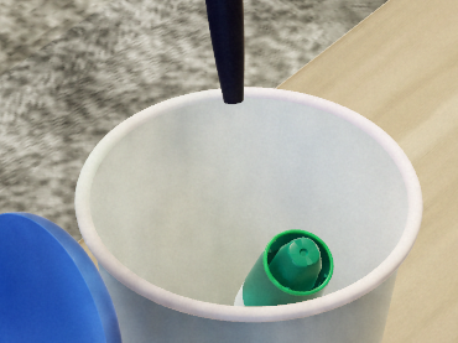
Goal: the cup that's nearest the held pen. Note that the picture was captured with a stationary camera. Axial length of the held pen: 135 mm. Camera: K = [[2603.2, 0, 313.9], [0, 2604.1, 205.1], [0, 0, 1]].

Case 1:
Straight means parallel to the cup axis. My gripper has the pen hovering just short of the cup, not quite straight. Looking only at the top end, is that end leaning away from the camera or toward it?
Away from the camera.
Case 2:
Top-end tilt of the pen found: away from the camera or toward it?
The top end is tilted 15° away from the camera.
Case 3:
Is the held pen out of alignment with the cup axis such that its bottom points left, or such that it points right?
Right
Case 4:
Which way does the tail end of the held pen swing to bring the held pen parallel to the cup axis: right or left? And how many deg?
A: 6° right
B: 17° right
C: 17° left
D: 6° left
A
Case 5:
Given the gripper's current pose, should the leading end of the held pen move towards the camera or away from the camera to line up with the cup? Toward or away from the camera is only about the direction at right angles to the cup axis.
Towards
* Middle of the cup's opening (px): (250, 194)
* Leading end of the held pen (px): (233, 100)
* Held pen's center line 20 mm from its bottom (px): (226, 25)
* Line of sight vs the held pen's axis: 67°
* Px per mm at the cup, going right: 3.9
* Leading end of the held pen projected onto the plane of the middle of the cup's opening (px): (232, 184)
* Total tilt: 17°
